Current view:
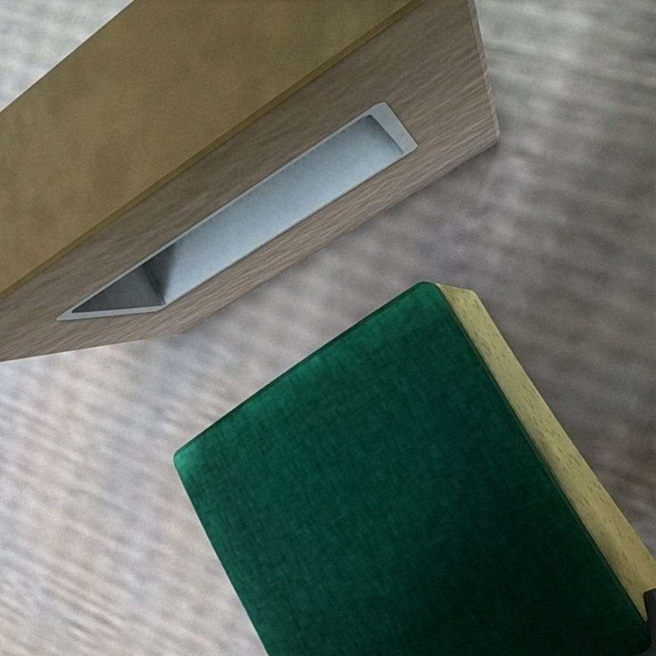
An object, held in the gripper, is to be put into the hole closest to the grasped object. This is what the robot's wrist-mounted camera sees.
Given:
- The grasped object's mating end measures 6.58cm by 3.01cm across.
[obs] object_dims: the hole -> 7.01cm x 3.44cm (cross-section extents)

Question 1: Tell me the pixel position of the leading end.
(318, 369)
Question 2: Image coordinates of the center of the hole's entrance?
(244, 229)
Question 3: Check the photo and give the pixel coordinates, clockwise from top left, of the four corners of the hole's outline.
(67, 313), (369, 112), (406, 152), (162, 306)
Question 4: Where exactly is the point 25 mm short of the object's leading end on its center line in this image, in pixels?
(378, 479)
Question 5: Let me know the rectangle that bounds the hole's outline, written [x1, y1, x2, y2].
[67, 112, 406, 313]
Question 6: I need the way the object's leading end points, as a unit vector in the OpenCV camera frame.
[-0.47, -0.84, 0.26]
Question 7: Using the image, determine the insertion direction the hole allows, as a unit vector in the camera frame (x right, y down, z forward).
[-0.47, -0.88, 0.08]
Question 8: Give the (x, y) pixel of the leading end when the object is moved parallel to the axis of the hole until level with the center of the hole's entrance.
(246, 231)
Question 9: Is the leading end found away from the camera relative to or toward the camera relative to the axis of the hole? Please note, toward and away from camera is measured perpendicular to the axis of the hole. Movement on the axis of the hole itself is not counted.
Away
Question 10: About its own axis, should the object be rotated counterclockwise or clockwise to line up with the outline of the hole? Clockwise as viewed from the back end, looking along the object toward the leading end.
Clockwise
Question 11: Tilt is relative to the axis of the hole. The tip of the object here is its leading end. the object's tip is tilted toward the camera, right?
no
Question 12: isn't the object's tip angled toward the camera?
no
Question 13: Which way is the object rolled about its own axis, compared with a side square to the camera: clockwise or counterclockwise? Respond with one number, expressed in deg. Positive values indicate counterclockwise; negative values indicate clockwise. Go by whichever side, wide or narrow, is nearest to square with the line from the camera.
27
